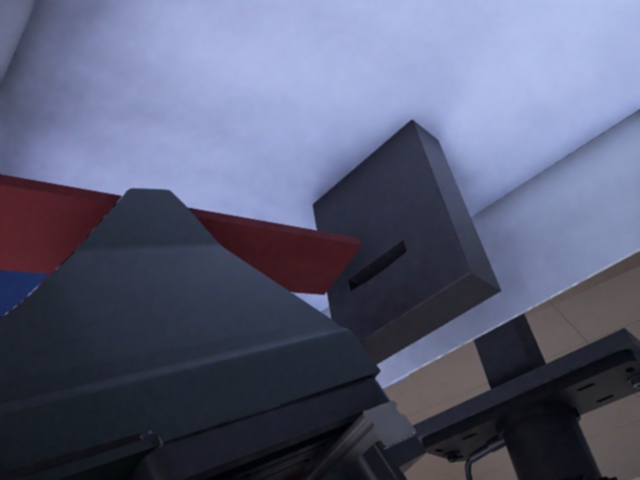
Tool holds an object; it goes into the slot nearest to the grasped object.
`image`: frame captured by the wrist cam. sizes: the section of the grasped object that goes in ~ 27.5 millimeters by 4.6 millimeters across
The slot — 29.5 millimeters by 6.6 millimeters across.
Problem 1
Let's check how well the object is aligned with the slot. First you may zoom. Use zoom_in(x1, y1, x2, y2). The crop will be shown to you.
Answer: zoom_in(180, 120, 420, 360)
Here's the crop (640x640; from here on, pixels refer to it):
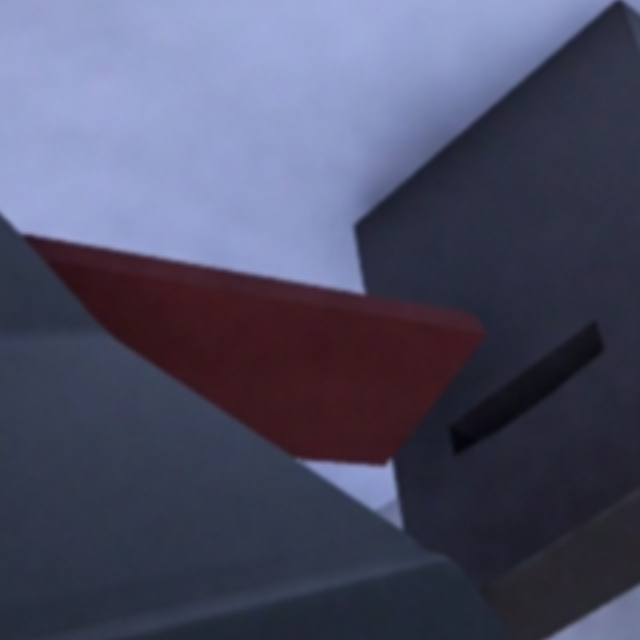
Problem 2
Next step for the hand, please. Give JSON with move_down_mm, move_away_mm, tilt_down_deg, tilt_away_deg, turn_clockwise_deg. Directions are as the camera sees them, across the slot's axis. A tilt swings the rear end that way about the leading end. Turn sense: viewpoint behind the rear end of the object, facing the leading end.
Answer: {"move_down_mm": -6.2, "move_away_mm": -3.5, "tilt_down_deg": -15, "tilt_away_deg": 5, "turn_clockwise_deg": 10}
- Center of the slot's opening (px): (524, 392)
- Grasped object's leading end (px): (429, 392)
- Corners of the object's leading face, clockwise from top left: (475, 313), (487, 334), (385, 467), (375, 446)
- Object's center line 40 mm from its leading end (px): (187, 364)
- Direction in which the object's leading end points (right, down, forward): [0.77, 0.12, 0.62]
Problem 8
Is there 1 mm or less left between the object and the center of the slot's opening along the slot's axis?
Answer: No
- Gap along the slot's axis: 12.8 mm
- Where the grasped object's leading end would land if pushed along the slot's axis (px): (490, 423)
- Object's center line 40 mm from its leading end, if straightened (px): (205, 281)
